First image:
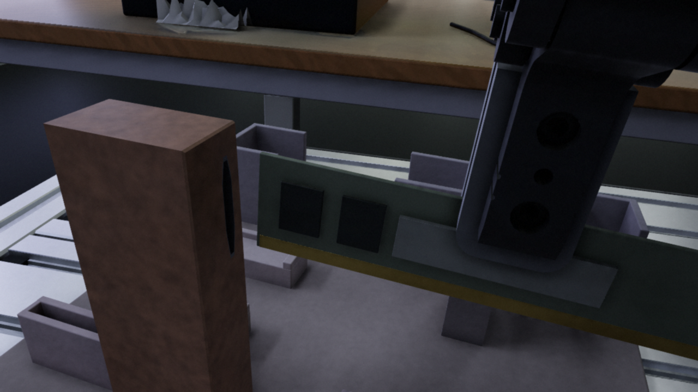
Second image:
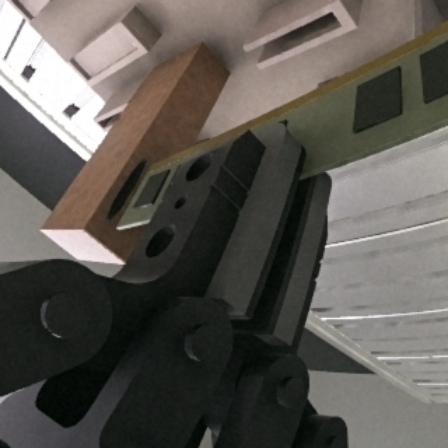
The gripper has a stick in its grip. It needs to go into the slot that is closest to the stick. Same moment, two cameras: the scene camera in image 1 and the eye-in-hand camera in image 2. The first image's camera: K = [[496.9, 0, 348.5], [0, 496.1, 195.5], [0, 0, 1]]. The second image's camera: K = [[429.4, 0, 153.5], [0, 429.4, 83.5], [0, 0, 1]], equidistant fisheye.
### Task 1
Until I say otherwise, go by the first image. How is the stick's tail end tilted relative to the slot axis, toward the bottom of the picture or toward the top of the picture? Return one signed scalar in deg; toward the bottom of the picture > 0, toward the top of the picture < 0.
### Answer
+1
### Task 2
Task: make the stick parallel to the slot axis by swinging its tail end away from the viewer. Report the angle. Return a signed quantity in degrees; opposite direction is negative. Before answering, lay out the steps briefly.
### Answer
If it were straight, the stick would be seen about 65° from end-on
It's seen about 71° from end-on
Its tail end leans 71 - 65 = 6° away from the viewer, so its leading end points toward the viewer
Answer: -6
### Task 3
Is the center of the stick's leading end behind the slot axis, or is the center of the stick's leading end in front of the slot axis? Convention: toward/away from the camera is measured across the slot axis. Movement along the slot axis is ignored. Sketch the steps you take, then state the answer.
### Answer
The first image: leading end at (258,200), slot at (229,209)
The second image: leading end at (135,196), slot at (127,188)
Let g be the gap along the axis, d the offset away from the first image's camera, and s the offset downward in the first image
s ≈ -3.6 mm
In the first image it looks 6.2 mm out along the axis: 0.88 g + 0.48 d + 0.01 s = 6.2
In the second image it looks 2.9 mm across the axis (down is positive): -0.99 d - 0.17 s = 2.9
Solving: g = 8.3 mm, d = -2.3 mm
Answer: in front
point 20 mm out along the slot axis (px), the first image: (304,226)
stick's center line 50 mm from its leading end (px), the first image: (471,252)
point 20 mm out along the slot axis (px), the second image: (164,181)
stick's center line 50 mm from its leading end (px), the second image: (256,152)
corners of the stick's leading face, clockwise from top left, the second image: (150,165), (153,168), (119,229), (116,227)
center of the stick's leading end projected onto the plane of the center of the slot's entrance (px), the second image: (121,198)
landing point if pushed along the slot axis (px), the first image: (227,193)
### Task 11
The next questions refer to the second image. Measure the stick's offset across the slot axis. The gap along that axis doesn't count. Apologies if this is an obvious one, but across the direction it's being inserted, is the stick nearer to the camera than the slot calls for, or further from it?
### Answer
nearer
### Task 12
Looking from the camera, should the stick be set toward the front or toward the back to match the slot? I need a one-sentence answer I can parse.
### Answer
It should be set toward the back.
